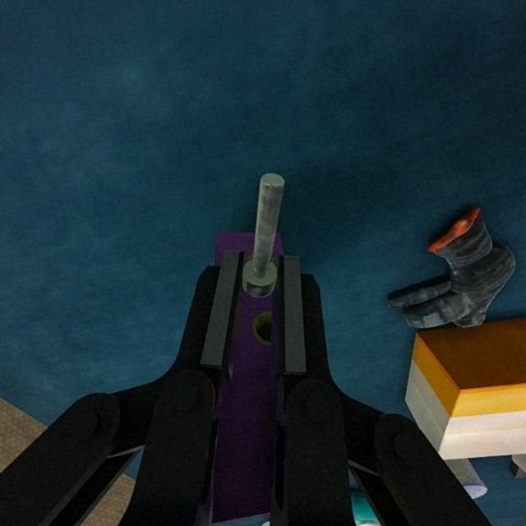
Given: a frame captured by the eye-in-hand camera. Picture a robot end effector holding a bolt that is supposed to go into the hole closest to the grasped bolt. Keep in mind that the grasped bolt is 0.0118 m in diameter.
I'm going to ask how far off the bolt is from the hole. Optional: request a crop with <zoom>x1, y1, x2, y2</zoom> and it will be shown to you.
<zoom>130, 180, 340, 390</zoom>
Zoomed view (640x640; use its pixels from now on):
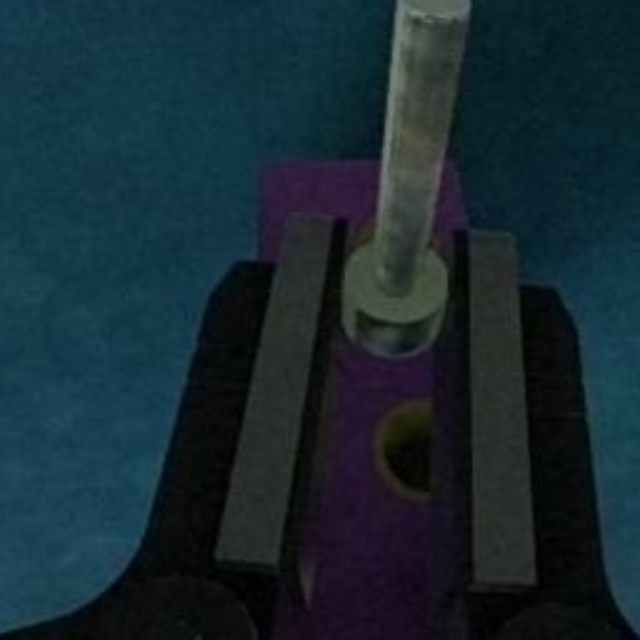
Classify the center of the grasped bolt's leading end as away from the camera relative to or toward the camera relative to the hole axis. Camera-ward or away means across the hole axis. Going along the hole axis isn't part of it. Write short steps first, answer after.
Leading end at (391, 317), hole at (428, 448)
Gap along the axis ≈ 37.1 mm
Pushed straight in, it lands at (372, 450)
Its miss has a component of 14.5 px toward the camera
Scale that way ≈ 5.89 px/mm
Offset = 14.5 / 5.89 = 2.5 mm
So: Toward
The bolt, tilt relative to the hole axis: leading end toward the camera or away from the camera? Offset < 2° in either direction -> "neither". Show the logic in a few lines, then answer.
Leading end at (391, 317)
30 mm back along its center line: (418, 119)
If it were straight, that would be at (419, 121)
The difference has a component of 1.8 px away from the camera
At about 7.43 px/mm, that's 1.8 / 7.43 = 0.2 mm
Its back end leans asin(0.2 / 30) = 0° that way
So: neither
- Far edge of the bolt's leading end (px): (401, 279)
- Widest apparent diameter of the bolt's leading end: 99 px
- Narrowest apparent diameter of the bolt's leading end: 81 px
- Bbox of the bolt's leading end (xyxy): [341, 278, 440, 359]
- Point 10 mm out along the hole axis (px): (436, 419)
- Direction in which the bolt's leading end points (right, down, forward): [-0.09, 0.64, 0.76]
